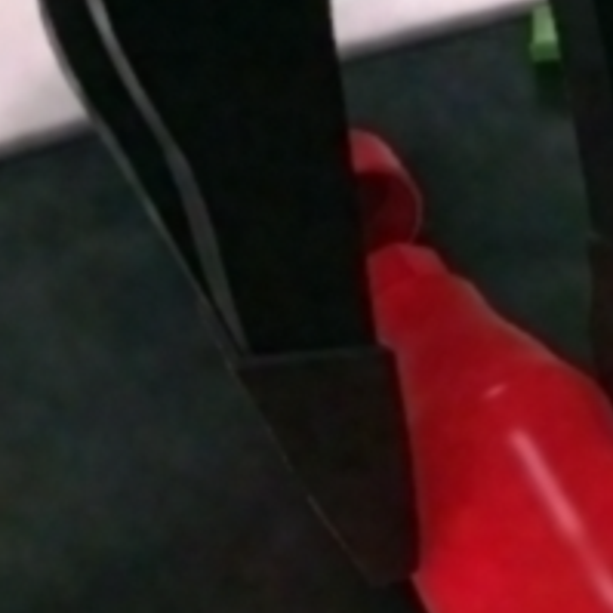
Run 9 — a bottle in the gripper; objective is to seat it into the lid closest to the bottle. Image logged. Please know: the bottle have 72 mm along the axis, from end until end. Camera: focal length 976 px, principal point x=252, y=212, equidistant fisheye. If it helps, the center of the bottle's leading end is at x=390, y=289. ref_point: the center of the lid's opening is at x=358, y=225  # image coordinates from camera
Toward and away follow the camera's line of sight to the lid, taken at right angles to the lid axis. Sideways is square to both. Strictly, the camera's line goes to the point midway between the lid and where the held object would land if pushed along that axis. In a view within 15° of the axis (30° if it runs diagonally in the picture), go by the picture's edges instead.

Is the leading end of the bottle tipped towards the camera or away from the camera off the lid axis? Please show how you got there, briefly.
Leading end at x=390, y=289
50 mm back along its center line: x=562, y=581
If it were straight, that would be at x=556, y=575
The difference has a component of 8.3 px away from the camera
At about 4.42 px/mm, that's 8.3 / 4.42 = 1.9 mm
Its tail end leans asin(1.9 / 50) = 2° that way, so its leading end points towards the camera
=> towards
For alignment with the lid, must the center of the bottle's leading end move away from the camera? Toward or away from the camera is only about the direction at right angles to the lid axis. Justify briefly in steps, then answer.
Leading end at x=390, y=289, lid at x=358, y=225
Gap along the axis ≈ 12.9 mm
Pushed straight in, it lands at x=360, y=237
Its miss has a component of 11.0 px away from the camera
Scale that way ≈ 5.36 px/mm
Offset = 11.0 / 5.36 = 2.1 mm
=> no
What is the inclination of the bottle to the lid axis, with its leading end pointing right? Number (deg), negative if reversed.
0
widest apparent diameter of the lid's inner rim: 118 px
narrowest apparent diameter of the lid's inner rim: 92 px
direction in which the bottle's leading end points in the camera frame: [-0.26, -0.54, 0.80]
